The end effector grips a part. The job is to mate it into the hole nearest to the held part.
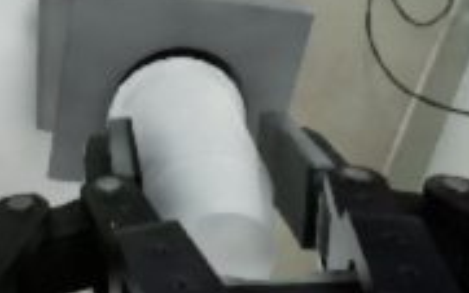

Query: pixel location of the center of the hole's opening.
(179, 112)

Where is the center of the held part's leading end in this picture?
(175, 120)

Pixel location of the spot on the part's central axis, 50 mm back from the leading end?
(204, 208)

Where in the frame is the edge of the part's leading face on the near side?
(158, 60)

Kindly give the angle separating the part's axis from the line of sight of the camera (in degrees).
29°

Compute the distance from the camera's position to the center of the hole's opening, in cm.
20.9 cm

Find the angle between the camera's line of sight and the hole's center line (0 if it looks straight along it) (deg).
26°

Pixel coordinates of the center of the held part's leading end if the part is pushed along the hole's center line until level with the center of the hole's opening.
(174, 116)

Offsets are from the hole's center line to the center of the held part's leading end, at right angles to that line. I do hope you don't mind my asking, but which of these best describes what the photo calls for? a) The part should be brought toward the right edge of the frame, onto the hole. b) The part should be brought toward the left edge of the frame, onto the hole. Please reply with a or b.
a

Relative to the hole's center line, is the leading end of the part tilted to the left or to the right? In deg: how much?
Left, 1°

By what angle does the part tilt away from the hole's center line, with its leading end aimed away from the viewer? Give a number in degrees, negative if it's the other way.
-3

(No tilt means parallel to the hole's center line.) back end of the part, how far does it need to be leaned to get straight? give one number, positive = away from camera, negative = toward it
-3°
